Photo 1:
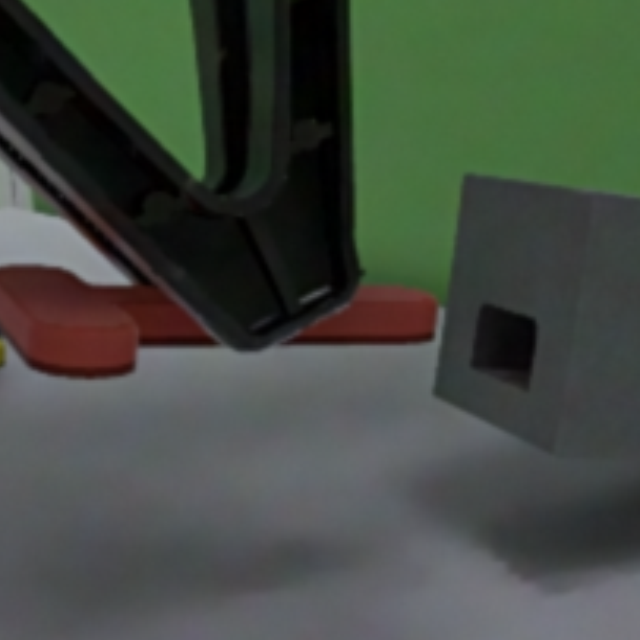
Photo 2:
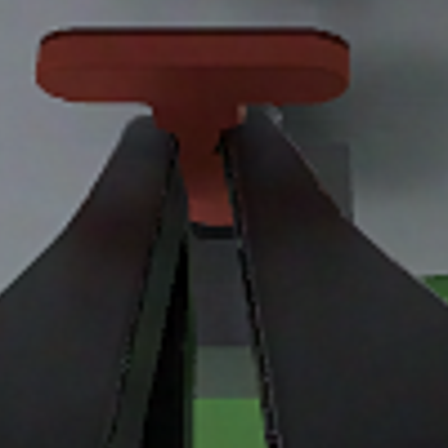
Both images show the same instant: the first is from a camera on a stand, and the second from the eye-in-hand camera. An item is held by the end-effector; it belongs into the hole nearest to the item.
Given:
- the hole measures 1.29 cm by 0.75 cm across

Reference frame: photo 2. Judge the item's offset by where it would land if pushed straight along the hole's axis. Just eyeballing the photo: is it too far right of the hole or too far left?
It's too far left.
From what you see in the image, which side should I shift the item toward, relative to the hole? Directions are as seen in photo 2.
The right
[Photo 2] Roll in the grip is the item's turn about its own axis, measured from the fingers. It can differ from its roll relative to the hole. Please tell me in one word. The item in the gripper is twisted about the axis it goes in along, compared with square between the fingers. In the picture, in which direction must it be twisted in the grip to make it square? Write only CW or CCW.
CCW
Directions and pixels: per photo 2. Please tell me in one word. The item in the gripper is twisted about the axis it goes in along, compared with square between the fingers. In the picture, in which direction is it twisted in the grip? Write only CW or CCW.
CW
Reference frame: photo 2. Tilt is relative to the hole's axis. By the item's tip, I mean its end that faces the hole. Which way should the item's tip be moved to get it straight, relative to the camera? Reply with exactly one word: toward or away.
away
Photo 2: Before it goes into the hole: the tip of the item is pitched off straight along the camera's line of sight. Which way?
Toward the lens
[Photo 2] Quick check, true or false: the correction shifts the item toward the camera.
False
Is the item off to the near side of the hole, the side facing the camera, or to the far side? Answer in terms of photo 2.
near
